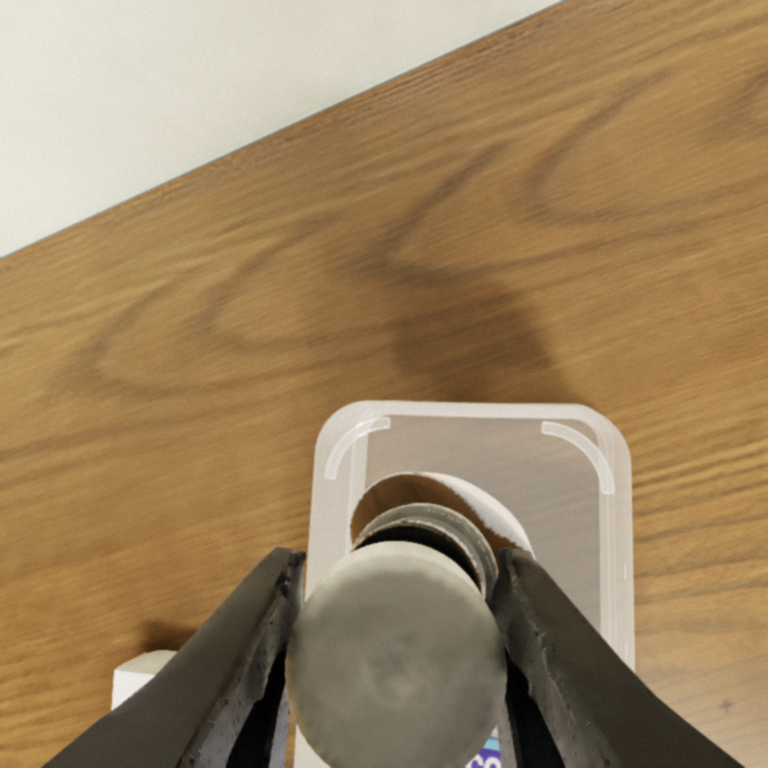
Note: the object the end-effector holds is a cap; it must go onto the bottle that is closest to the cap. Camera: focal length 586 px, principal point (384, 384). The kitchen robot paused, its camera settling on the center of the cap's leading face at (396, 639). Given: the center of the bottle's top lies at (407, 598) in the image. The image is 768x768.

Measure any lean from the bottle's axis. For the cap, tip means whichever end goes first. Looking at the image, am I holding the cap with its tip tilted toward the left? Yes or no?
Yes
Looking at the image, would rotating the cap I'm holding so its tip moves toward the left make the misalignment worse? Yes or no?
Yes
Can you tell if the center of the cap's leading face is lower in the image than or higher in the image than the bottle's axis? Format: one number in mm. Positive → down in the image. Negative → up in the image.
5.1
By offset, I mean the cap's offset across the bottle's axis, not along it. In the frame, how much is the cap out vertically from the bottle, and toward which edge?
5.1 mm, toward the bottom edge
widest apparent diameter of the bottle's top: 156 px
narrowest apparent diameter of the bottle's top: 143 px
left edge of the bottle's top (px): (335, 594)
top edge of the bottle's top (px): (406, 521)
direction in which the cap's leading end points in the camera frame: [0.03, 0.15, 0.99]
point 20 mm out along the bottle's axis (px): (381, 628)
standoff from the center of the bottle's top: 6.4 mm
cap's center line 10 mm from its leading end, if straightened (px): (382, 659)
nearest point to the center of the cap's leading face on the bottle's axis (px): (400, 606)
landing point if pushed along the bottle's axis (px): (403, 629)
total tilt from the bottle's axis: 11°
